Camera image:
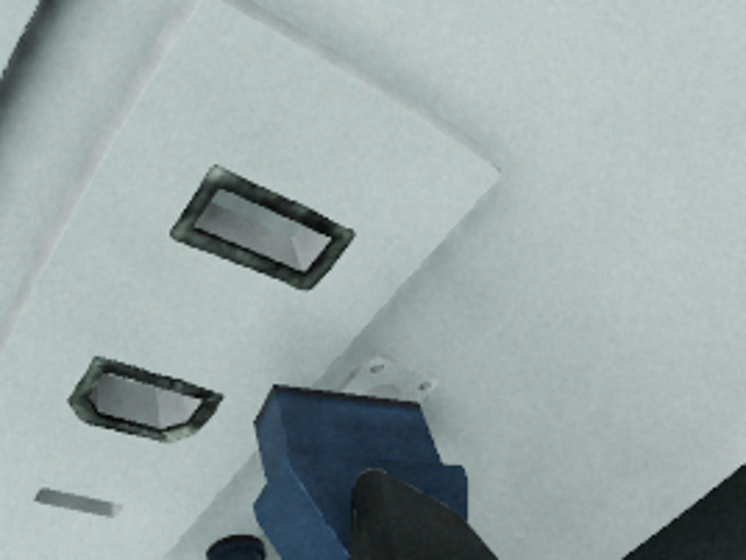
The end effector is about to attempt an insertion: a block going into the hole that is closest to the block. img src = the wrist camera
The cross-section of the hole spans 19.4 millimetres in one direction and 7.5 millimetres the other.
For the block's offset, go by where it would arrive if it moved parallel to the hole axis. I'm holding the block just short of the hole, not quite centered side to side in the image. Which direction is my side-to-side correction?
Leftward.
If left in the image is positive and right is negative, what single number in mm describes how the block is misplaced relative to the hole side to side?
-2.2 mm
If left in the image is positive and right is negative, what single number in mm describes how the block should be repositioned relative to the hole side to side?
+2.2 mm
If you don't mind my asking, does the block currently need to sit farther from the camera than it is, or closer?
closer
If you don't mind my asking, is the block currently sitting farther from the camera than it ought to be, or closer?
farther
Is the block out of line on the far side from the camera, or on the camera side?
On the far side from the camera, 3.4 mm.
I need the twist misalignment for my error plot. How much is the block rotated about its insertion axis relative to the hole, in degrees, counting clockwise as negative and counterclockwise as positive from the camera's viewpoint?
12.1°
